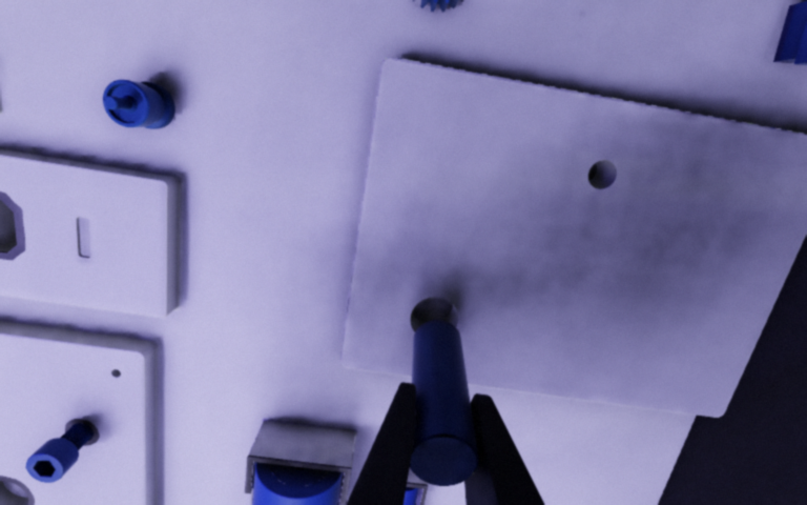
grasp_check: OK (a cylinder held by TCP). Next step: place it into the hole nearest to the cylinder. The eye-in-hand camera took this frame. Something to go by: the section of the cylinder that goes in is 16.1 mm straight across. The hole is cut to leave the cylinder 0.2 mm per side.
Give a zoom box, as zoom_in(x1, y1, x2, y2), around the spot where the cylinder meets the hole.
zoom_in(290, 250, 530, 490)
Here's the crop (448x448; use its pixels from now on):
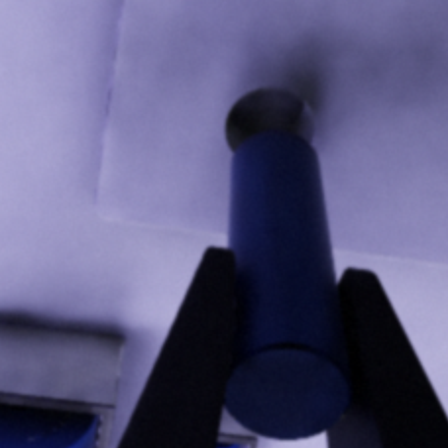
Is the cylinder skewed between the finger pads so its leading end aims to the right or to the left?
right
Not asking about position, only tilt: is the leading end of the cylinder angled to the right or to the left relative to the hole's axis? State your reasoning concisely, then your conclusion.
Leading end at (275, 167)
30 mm back along its center line: (281, 284)
If it were straight, that would be at (294, 269)
The difference has a component of 16.1 px to the left
At about 6.92 px/mm, that's 16.1 / 6.92 = 2.3 mm
Its tail end leans asin(2.3 / 30) = 4° that way, so its leading end points to the right
Answer: right
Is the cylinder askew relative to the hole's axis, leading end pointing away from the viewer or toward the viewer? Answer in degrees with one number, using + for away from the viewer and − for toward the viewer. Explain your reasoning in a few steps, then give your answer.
If it were straight, the cylinder would be seen about 29° from end-on
It's seen about 34° from end-on
Its tail end leans 34 - 29 = 5° away from the viewer, so its leading end points toward the viewer
Answer: -5
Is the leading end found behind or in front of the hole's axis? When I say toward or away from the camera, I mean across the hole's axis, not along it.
behind
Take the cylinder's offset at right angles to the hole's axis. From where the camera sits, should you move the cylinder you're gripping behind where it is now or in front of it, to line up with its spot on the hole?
In front
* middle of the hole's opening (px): (270, 129)
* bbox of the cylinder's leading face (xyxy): [230, 128, 319, 203]
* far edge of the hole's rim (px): (277, 168)
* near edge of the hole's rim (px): (262, 88)
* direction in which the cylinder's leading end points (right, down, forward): [0.04, -0.37, 0.93]
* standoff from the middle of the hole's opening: 8.1 mm
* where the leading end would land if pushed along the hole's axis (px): (270, 146)
